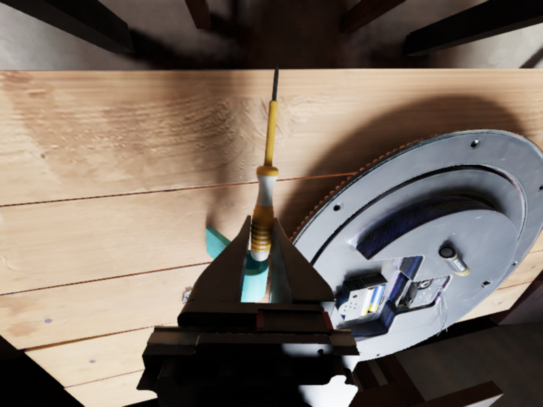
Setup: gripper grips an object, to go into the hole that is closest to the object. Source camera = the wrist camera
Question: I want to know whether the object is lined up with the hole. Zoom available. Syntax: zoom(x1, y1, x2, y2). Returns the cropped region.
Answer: zoom(200, 160, 330, 290)
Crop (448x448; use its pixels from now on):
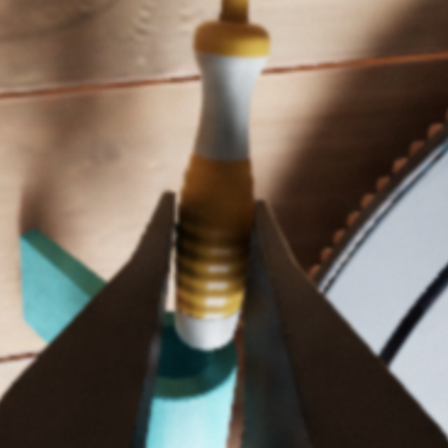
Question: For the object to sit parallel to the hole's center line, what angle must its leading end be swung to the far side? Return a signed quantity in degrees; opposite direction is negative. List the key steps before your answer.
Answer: Leading end at (204, 338)
50 mm back along its center line: (222, 143)
If it were straight, that would be at (224, 155)
The difference has a component of 14.6 px to the far side
At about 1.97 px/mm, that's 14.6 / 1.97 = 7.4 mm
Its back end leans asin(7.4 / 50) = 9° that way, so its leading end points to the near side
Answer: +9
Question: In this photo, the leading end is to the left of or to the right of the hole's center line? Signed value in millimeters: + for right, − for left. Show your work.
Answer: Leading end at (204, 338), hole at (175, 350)
Gap along the axis ≈ 4.2 mm
Pushed straight in, it lands at (202, 351)
Its miss has a component of 27.4 px right
Scale that way ≈ 4.05 px/mm
Offset = 27.4 / 4.05 = 6.8 mm
Answer: +6.8
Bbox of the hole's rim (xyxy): [137, 325, 213, 378]
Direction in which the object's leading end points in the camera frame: [-0.10, 0.95, 0.29]
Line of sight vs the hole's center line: 47°
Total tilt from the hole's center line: 9°
